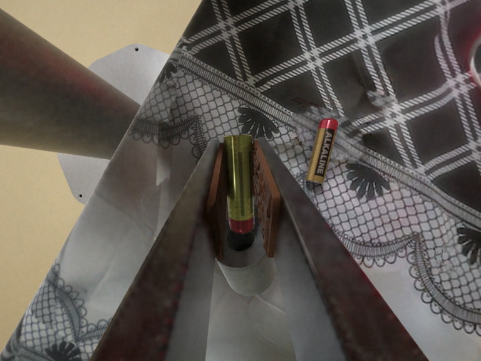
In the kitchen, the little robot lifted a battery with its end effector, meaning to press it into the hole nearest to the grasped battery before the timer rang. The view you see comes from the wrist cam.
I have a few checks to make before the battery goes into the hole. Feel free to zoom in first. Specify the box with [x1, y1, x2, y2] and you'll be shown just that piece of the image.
[160, 130, 290, 260]
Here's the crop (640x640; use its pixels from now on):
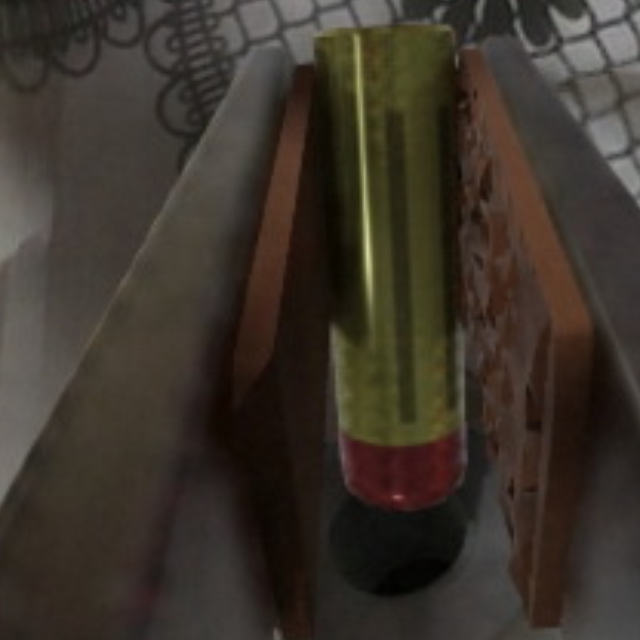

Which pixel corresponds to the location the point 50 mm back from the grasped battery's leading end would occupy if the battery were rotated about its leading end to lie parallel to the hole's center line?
(282, 83)

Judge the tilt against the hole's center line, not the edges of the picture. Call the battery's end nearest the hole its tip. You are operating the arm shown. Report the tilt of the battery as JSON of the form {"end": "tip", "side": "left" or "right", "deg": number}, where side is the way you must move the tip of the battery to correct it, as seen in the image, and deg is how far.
{"end": "tip", "side": "right", "deg": 13}

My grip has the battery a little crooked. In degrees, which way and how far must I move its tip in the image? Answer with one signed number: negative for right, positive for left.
-13°

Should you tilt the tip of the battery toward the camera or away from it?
away

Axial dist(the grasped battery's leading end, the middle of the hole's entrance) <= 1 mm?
no

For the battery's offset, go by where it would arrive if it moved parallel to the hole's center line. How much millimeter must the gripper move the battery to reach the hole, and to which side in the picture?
2 mm to the left

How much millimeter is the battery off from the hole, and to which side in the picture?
2 mm to the right

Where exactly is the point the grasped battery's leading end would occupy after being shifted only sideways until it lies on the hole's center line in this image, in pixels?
(385, 494)

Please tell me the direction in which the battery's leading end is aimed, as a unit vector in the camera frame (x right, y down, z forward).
[0.04, 0.97, 0.25]

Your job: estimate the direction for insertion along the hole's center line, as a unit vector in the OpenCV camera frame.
[0.19, 0.80, 0.57]

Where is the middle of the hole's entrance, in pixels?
(397, 530)

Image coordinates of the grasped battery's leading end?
(405, 491)

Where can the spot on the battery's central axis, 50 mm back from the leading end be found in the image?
(383, 28)

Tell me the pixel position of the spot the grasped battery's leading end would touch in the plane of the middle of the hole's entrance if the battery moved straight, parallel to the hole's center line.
(415, 527)

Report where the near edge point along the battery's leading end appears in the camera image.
(419, 520)

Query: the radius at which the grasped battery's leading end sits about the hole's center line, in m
0.002 m

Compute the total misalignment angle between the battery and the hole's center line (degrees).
23°
